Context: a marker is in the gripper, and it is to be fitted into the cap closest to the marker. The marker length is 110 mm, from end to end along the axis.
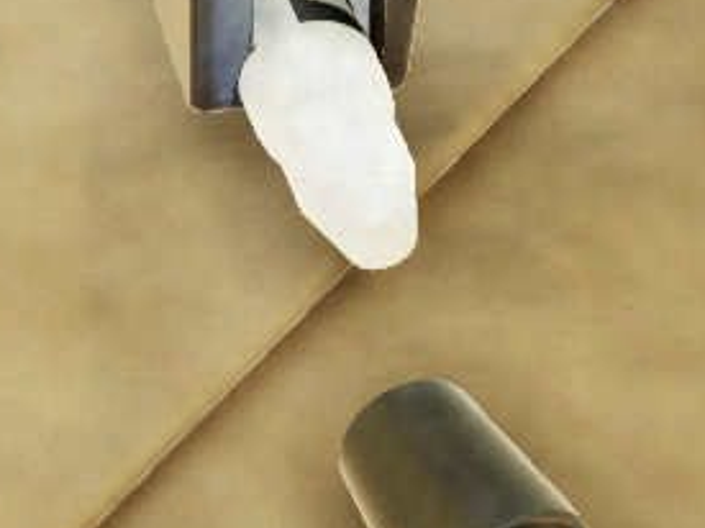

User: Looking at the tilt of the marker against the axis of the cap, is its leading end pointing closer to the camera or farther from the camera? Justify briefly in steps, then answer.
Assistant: Leading end at [383, 245]
30 mm back along its center line: [305, 68]
If it were straight, that would be at [275, 104]
The difference has a component of 15.9 px closer to the camera
At about 6.52 px/mm, that's 15.9 / 6.52 = 2.4 mm
Its rear end leans asin(2.4 / 30) = 5° that way, so its leading end points farther from the camera
So: Farther

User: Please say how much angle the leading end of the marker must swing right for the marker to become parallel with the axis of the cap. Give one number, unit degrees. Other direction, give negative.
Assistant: 11
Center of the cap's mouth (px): [404, 435]
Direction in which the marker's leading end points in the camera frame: [0.41, 0.79, -0.45]
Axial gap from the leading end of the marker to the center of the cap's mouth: 26.1 mm
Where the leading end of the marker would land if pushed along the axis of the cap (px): [494, 389]
